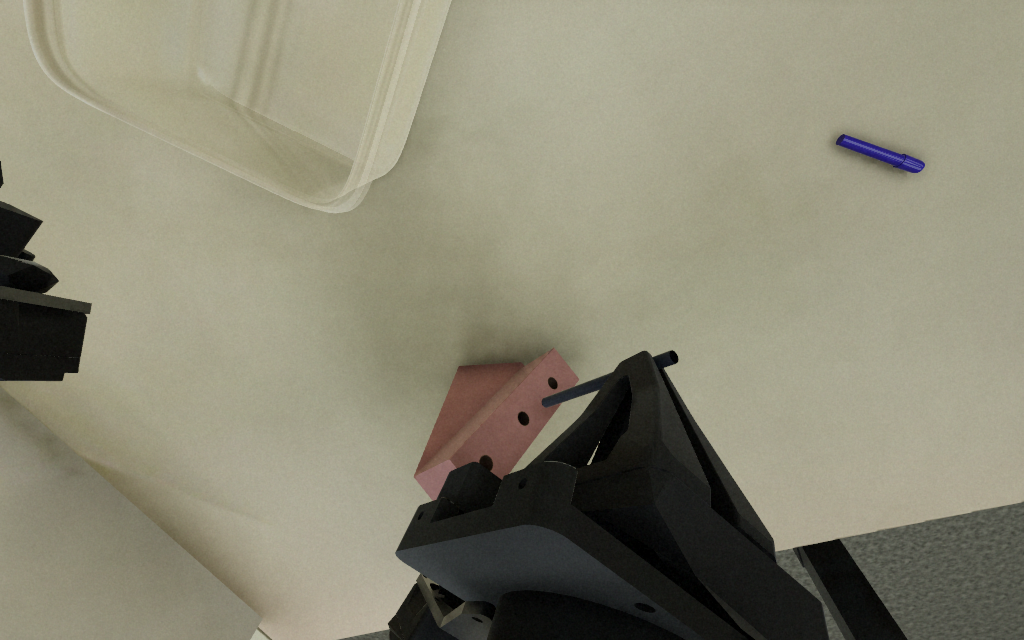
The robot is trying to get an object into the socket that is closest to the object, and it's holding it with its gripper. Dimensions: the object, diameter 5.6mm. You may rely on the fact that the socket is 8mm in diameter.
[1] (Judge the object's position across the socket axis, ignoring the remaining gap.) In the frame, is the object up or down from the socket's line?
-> It's up from the line in the frame.

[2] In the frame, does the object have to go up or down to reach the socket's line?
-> It has to go down in the frame.

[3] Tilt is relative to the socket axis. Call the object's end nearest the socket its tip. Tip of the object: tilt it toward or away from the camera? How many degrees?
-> Toward, 5.8°

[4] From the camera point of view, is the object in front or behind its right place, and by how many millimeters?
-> In front, 3.7 mm

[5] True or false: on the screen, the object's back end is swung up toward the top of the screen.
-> False
